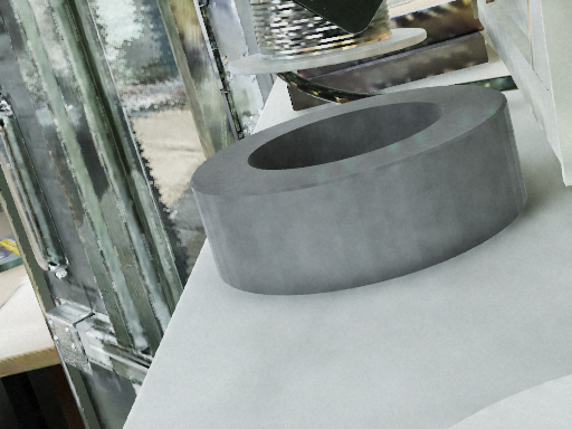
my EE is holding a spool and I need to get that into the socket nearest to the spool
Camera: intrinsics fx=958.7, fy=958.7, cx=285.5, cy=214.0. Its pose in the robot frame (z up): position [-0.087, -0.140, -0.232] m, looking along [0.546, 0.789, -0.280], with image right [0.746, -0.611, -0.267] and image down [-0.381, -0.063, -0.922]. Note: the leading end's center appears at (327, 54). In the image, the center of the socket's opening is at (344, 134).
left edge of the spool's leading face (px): (230, 72)
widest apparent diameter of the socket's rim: 203 px
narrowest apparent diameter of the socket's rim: 44 px
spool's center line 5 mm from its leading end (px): (324, 35)
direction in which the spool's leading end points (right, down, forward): [0.18, 0.95, 0.25]
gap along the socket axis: 20.1 mm
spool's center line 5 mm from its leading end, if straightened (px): (322, 35)
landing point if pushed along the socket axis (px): (346, 128)
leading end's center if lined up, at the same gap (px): (324, 58)
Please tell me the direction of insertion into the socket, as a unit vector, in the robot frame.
[0.00, 0.00, -1.00]
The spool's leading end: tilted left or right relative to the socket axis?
left
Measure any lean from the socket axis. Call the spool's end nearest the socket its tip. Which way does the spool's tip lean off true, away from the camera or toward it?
Toward
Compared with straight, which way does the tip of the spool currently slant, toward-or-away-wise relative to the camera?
Toward the camera
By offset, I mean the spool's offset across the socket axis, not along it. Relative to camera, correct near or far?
Near
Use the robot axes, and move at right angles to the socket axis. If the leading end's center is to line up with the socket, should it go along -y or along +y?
-y
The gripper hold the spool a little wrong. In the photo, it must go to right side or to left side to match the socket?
Left side
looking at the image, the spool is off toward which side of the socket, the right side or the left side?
the right side
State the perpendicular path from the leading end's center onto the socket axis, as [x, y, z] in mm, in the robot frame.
[-4.4, -3.6, 0.0]
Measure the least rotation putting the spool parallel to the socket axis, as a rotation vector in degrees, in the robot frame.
[-2, -5, 0]
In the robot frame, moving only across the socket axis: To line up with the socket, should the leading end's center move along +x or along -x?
-x
